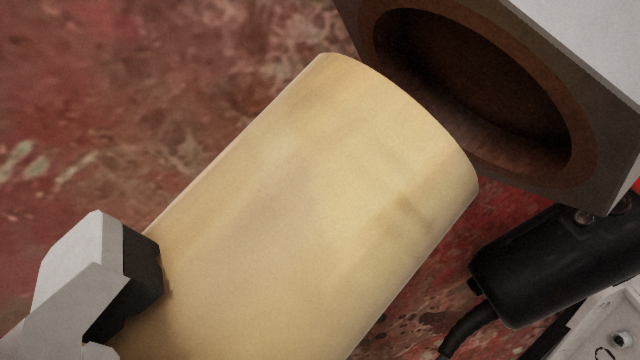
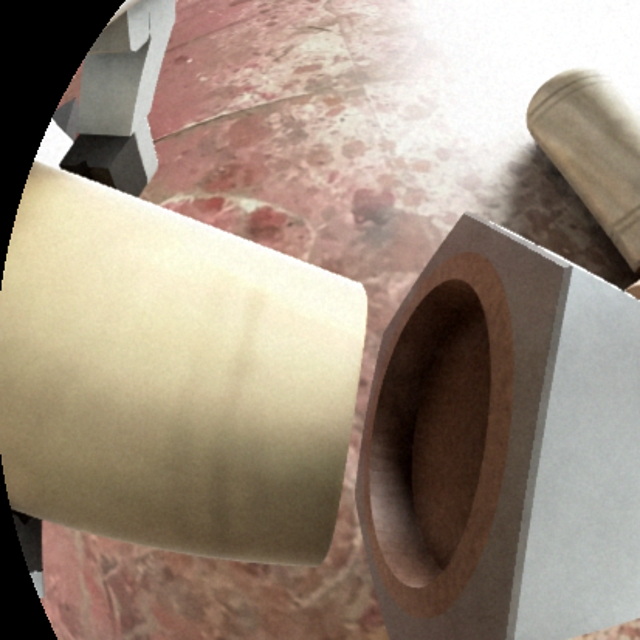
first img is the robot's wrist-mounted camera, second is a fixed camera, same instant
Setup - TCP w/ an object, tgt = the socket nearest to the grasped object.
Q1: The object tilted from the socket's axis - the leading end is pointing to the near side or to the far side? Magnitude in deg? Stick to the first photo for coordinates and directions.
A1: 0°

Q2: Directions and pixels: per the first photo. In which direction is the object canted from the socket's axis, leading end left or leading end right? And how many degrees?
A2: 0°

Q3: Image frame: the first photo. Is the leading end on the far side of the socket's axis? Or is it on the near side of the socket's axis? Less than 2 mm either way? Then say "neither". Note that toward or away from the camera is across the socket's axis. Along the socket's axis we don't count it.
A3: far side

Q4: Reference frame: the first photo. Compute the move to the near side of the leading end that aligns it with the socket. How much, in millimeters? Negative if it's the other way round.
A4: 7.7
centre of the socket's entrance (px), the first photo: (460, 99)
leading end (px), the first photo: (394, 127)
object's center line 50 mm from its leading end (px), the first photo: (271, 264)
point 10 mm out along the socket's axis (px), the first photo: (435, 128)
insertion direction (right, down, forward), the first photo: [0.66, -0.75, 0.06]
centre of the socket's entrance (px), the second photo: (410, 428)
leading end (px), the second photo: (327, 422)
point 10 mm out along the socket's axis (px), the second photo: (361, 418)
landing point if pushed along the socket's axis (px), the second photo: (392, 435)
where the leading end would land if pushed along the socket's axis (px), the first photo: (428, 88)

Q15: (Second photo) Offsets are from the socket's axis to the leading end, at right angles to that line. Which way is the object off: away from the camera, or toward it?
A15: away

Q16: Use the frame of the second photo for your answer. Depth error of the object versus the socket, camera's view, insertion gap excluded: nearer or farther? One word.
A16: farther
